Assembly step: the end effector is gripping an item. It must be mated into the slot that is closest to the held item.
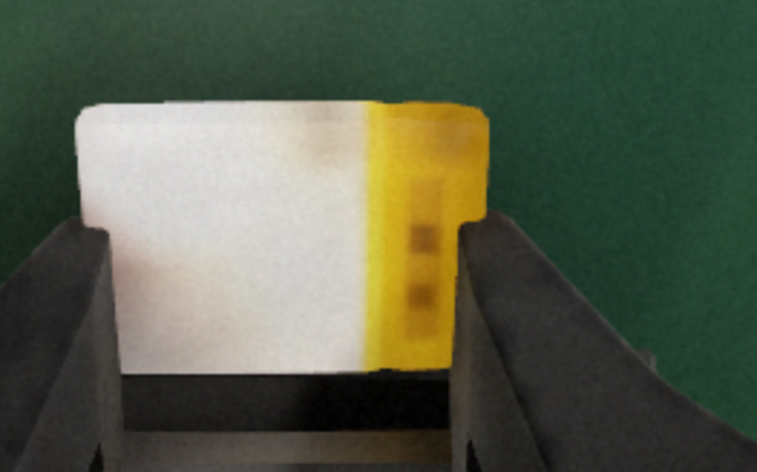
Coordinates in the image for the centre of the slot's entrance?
(279, 404)

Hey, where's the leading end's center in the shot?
(286, 364)

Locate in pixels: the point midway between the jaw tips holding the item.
(285, 296)

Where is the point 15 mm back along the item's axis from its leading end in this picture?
(283, 196)

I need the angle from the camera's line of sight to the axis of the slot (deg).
51°

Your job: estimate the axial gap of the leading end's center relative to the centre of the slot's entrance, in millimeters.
3 mm

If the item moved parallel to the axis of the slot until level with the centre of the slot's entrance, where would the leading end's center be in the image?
(286, 401)

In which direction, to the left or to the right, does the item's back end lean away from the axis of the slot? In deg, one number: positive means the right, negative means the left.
-1

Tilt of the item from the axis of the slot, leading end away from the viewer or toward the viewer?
Away

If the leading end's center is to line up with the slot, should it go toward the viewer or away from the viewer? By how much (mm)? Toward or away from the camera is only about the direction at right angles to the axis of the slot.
0 mm
